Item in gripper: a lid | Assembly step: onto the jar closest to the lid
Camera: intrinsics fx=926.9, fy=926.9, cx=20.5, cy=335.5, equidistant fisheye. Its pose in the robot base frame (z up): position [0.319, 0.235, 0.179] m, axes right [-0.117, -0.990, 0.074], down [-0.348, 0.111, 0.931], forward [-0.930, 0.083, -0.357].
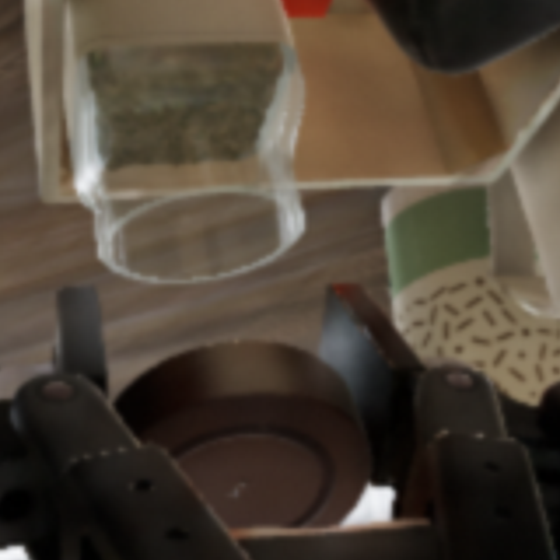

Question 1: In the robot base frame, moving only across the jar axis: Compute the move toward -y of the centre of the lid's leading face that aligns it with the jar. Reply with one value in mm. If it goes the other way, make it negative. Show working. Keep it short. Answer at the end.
Move to the right ≈ 0.8 mm, along [0.13, -0.99, 0.00]
Move away from the viewer ≈ 0.3 mm, along [-0.99, -0.13, 0.00]
y: 0.8 × -0.99 + 0.3 × -0.13 = -0.8 mm
Answer: 0.8

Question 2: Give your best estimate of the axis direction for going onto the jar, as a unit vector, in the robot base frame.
[0.00, 0.00, -1.00]

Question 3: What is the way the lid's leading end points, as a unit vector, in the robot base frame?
[-0.49, -0.03, -0.87]

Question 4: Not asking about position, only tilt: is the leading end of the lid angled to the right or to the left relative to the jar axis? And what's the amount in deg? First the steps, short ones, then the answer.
Leading end at [228, 437]
10 mm back along its center line: [237, 482]
If it were straight, that would be at [236, 495]
The difference has a component of 2.4 px to the right
At about 6.05 px/mm, that's 2.4 / 6.05 = 0.4 mm
Its back end leans asin(0.4 / 10) = 2° that way, so its leading end points to the left
Answer: Left, 2°

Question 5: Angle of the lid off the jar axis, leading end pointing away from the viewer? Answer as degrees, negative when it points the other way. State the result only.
29

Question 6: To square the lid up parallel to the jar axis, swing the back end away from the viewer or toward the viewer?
Away

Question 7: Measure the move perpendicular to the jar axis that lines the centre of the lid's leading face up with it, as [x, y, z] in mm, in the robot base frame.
[-0.2, -0.8, 0.0]
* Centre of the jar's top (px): [202, 239]
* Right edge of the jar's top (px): [305, 222]
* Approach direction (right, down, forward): [-0.07, -0.93, 0.36]
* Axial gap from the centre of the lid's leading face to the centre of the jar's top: 37.4 mm
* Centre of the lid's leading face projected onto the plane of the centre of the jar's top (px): [197, 239]
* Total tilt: 29°
